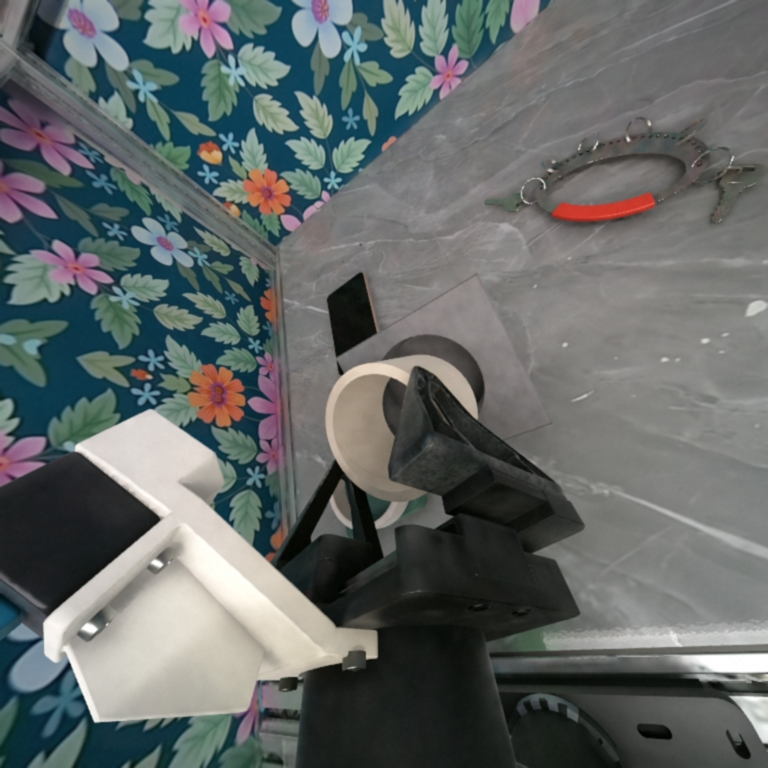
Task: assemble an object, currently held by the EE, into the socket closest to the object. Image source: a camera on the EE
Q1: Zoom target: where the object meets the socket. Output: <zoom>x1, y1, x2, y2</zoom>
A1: <zoom>310, 250, 560, 500</zoom>
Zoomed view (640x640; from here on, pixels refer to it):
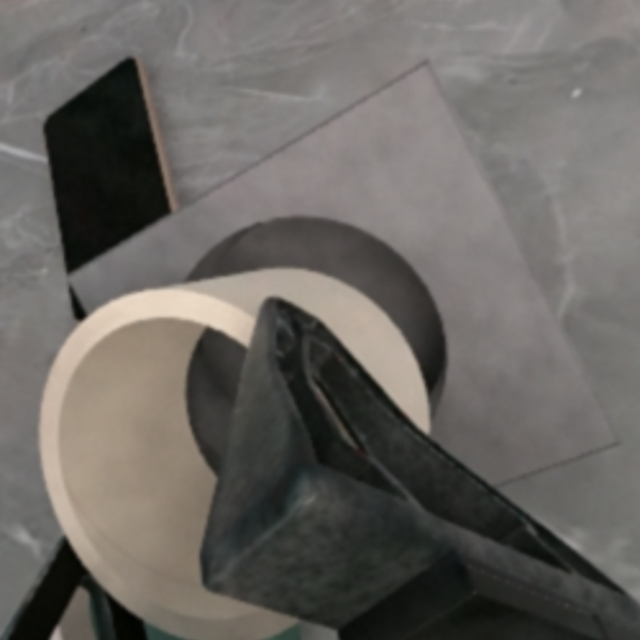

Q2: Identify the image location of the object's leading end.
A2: [286, 408]

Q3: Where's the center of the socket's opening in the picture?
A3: [298, 358]

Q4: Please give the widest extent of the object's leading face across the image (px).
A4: 284

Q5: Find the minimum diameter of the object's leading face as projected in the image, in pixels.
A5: 248

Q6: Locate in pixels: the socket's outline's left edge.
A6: [167, 346]

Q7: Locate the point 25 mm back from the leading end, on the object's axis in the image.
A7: [246, 431]

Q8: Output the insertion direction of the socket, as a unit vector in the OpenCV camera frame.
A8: [0.33, -0.23, 0.92]

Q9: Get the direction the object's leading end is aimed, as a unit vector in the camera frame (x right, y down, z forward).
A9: [0.52, -0.16, 0.84]

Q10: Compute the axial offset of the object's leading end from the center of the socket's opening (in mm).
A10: 12.1

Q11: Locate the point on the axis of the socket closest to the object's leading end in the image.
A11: [290, 368]

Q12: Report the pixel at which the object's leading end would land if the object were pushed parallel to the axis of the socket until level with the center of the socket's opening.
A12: [294, 395]

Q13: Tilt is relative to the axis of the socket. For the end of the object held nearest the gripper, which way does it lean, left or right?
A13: left

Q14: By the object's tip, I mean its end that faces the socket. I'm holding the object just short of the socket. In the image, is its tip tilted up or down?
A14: Down

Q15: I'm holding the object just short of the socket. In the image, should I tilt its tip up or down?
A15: Up

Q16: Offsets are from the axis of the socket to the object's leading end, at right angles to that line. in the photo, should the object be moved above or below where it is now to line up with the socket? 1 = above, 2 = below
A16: 1
